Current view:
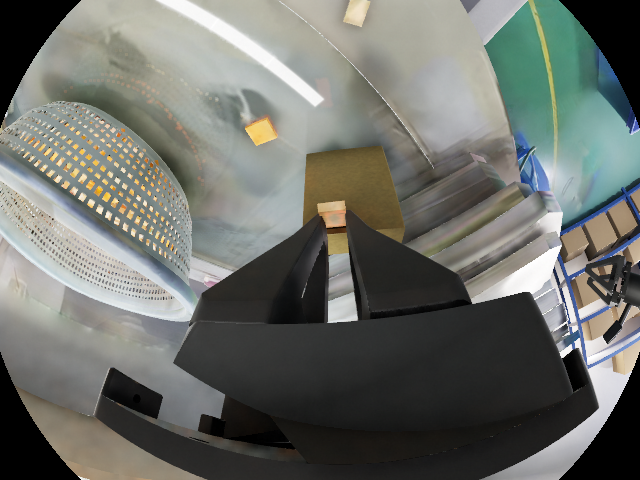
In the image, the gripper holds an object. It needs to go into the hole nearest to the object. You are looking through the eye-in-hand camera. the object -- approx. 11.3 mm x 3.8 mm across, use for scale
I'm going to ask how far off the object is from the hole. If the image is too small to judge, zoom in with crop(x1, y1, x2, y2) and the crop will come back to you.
crop(280, 150, 380, 250)
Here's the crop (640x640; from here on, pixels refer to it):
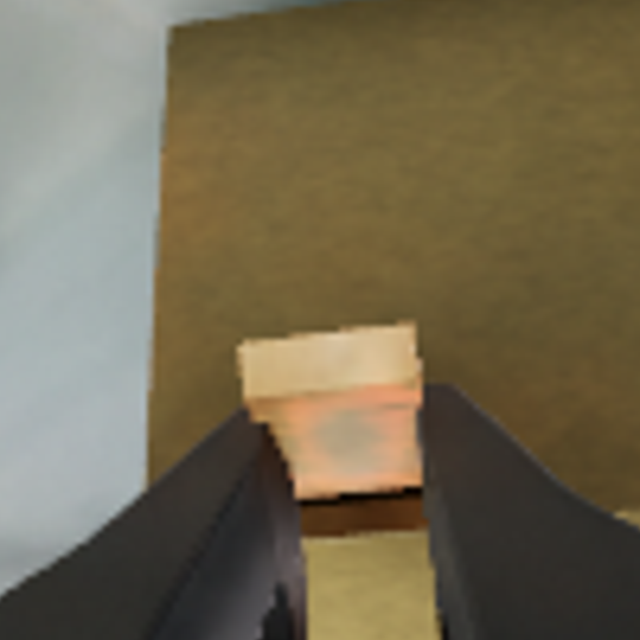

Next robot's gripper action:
Tilt the object's rear end 21° away from the camera, pivoting on its leading end. Move the object 2 mm away from the camera. Then guide it straight in.
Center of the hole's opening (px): x=364, y=464
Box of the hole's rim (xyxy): [275, 419, 457, 510]
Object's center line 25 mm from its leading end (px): x=333, y=376
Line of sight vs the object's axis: 15°
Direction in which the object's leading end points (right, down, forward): [0.15, 0.18, 0.97]
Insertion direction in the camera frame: [0.17, 0.51, 0.84]
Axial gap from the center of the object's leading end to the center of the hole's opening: 3 mm
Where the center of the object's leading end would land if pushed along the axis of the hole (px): x=365, y=487
